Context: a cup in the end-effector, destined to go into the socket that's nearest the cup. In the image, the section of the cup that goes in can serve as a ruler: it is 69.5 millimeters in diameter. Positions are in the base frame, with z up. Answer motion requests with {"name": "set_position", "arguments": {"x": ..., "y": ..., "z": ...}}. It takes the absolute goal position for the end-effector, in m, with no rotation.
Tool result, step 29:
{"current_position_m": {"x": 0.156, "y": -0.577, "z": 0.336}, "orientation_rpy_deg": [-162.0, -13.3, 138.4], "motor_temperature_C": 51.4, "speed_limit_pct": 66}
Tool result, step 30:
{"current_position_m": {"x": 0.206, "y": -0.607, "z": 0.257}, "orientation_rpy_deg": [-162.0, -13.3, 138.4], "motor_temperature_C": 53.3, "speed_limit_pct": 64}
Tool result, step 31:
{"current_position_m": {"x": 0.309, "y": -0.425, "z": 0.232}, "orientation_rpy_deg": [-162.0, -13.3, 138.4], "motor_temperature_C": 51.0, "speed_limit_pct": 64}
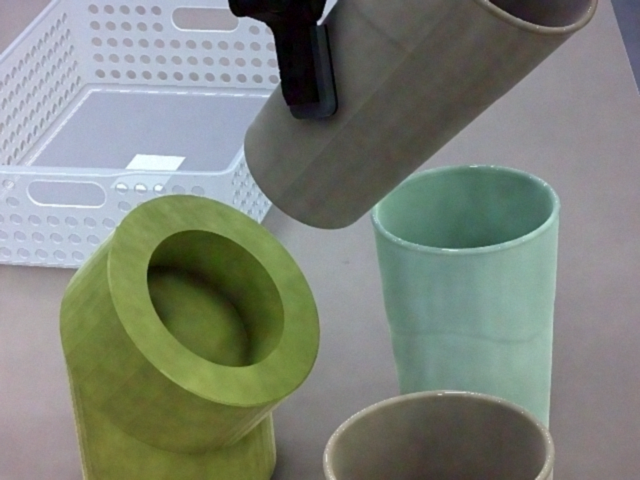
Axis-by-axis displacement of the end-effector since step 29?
{"x": 0.153, "y": 0.152, "z": -0.104}

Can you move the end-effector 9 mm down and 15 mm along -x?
{"name": "set_position", "arguments": {"x": 0.294, "y": -0.425, "z": 0.223}}
